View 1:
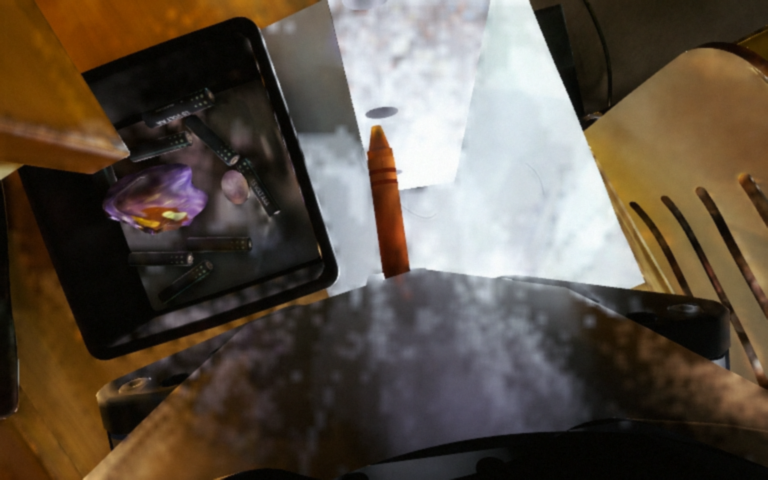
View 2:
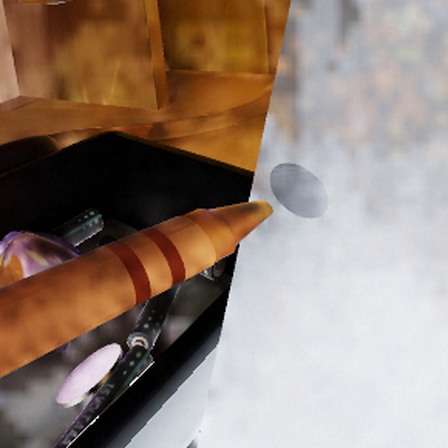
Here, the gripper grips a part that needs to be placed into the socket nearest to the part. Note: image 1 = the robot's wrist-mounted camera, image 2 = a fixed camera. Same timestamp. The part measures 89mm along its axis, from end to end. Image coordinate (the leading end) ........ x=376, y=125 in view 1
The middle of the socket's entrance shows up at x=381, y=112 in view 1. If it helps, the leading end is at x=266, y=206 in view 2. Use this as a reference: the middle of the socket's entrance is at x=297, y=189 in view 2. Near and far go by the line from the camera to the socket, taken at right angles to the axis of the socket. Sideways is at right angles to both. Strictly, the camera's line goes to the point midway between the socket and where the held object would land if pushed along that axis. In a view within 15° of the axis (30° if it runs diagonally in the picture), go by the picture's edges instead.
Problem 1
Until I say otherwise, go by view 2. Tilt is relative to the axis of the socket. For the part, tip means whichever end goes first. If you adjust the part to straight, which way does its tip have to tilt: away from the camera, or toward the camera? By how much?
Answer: Away from the camera, 7 degrees

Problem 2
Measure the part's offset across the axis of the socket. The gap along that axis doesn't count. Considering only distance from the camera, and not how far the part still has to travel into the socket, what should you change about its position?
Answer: Move it closer to the camera

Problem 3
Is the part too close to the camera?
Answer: No.

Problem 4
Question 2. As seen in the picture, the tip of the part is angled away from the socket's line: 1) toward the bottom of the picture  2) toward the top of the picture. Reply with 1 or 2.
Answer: 2
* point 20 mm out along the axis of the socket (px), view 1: x=388, y=154
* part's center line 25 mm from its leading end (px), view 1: x=384, y=182
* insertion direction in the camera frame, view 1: [-0.13, -0.94, 0.30]
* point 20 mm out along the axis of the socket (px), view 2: x=204, y=201
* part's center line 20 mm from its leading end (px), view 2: x=160, y=255
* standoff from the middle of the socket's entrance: 3.4 mm
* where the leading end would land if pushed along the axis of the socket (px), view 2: x=280, y=204
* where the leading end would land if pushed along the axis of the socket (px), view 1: x=375, y=119
